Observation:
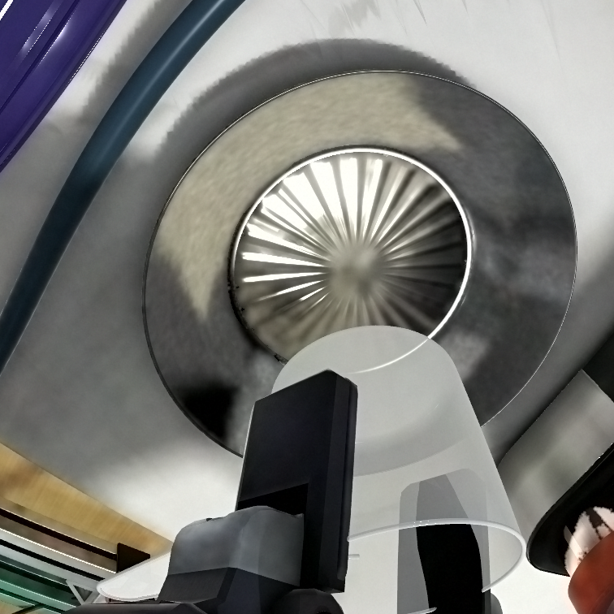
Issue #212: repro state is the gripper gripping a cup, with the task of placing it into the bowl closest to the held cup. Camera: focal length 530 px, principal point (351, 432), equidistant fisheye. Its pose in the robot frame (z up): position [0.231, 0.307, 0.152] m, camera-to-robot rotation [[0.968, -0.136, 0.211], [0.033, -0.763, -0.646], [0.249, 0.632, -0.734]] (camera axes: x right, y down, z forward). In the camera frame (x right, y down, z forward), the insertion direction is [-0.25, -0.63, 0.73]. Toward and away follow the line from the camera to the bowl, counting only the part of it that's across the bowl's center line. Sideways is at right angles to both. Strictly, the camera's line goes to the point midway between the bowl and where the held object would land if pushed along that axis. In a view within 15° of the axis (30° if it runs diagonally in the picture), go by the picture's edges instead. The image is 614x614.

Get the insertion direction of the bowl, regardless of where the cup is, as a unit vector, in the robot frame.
[0.00, 0.00, -1.00]

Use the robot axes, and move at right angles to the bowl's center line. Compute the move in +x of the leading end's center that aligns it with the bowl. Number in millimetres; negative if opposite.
14

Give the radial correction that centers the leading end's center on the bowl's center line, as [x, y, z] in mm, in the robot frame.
[13.9, 4.6, 0.0]

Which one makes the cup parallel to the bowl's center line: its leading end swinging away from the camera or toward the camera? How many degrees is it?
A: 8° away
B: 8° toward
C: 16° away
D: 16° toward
A

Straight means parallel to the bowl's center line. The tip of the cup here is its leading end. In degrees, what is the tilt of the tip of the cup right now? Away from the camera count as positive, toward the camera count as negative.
-8°

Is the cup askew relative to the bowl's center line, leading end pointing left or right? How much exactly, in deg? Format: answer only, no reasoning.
Right, 11°

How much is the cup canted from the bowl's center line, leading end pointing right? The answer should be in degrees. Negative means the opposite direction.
11

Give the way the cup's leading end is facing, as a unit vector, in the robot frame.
[0.10, 0.21, -0.97]
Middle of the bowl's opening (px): (381, 308)
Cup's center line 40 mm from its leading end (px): (394, 544)
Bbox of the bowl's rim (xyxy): [147, 75, 573, 474]
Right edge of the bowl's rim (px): (569, 210)
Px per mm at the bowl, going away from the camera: 3.0
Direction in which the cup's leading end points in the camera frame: [-0.14, -0.79, 0.60]
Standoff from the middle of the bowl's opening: 32 mm
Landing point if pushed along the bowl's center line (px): (333, 326)
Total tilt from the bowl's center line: 14°
